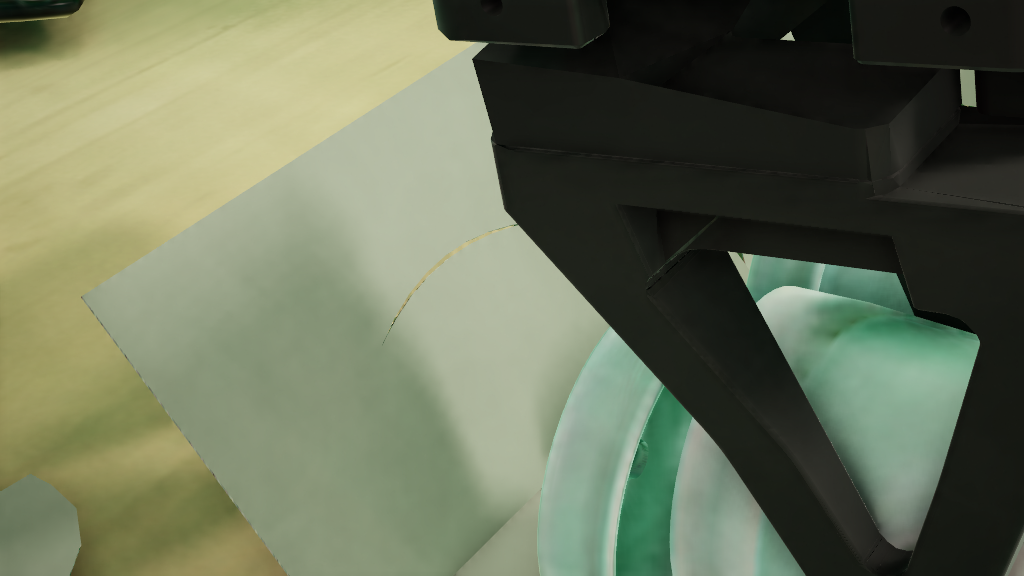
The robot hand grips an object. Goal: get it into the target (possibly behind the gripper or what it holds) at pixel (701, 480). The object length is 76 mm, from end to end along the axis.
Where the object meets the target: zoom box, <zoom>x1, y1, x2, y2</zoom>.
<zoom>450, 0, 1000, 550</zoom>
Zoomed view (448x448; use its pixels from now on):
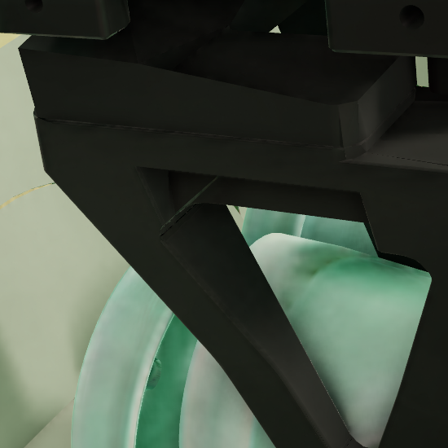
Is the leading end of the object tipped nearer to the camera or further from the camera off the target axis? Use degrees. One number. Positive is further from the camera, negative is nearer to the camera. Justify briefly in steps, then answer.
Leading end at (245, 366)
20 mm back along its center line: (356, 401)
If it were straight, that would be at (356, 401)
The difference has a component of 0.3 px further from the camera
At about 1.82 px/mm, that's 0.3 / 1.82 = 0.2 mm
Its rear end leans asin(0.2 / 20) = 1° that way, so its leading end points nearer to the camera
Final answer: -1
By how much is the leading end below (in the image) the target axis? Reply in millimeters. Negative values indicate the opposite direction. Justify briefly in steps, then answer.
Leading end at (245, 366), target at (205, 391)
Gap along the axis ≈ 7.0 mm
Pushed straight in, it lands at (208, 355)
Its miss has a component of 35.1 px toward the top of the picture
Scale that way ≈ 5.8 px/mm
Offset = 35.1 / 5.8 = 6.1 mm
Final answer: -6.1
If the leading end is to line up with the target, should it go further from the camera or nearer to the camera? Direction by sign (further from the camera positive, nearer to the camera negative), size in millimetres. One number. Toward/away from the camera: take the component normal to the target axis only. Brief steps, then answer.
Leading end at (245, 366), target at (205, 391)
Gap along the axis ≈ 7.0 mm
Pushed straight in, it lands at (208, 355)
Its miss has a component of 7.0 px nearer to the camera
Scale that way ≈ 2.24 px/mm
Offset = 7.0 / 2.24 = 3.1 mm
Final answer: 3.1
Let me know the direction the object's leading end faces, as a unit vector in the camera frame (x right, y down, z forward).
[-0.83, -0.24, 0.50]
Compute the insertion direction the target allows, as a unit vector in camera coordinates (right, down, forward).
[-0.83, -0.23, 0.50]
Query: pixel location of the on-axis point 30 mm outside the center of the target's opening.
(368, 443)
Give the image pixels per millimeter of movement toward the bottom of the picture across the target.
5.8
